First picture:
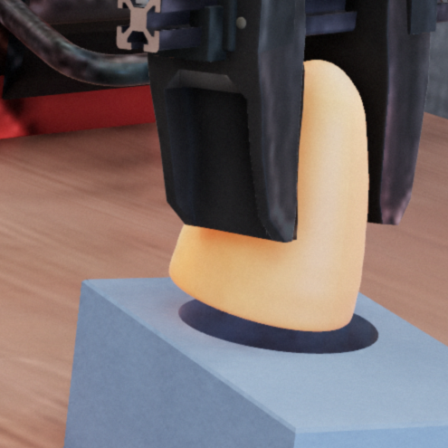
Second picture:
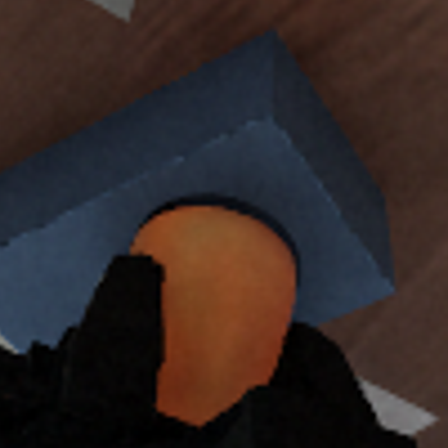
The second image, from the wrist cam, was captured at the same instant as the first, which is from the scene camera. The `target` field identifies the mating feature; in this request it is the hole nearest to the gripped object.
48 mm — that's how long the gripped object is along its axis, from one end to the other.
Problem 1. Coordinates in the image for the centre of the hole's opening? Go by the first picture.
(278, 322)

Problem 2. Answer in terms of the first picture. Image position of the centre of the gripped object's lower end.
(259, 296)

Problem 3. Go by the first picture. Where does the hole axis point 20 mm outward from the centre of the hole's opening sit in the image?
(291, 222)

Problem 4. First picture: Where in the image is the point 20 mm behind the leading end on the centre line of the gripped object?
(286, 199)

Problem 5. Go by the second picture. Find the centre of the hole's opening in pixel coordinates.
(214, 264)

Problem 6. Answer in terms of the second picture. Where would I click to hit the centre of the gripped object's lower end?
(212, 263)

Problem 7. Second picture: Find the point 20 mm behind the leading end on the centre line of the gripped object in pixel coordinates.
(202, 337)

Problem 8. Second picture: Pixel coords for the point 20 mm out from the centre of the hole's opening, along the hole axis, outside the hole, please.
(208, 327)

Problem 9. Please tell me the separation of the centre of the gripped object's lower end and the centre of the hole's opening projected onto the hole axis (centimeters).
0.47 cm

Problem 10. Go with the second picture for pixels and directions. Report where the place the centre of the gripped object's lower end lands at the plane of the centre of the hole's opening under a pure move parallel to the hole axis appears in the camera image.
(213, 249)

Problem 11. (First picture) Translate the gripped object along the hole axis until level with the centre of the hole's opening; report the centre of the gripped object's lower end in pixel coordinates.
(256, 319)

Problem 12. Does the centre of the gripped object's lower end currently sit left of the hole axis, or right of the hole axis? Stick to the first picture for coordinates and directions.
left

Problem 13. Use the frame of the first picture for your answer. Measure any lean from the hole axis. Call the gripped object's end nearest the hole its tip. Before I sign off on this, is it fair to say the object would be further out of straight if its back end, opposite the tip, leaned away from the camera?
No

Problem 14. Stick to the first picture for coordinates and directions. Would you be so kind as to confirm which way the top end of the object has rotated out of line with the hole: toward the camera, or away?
Toward

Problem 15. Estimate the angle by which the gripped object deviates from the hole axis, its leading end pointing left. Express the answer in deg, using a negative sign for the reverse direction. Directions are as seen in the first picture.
8.0

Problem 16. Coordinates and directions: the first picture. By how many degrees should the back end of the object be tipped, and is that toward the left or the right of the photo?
8.0°, toward the left.

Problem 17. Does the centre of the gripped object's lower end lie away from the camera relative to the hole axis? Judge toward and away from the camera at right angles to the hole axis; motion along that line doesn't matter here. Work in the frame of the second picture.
no
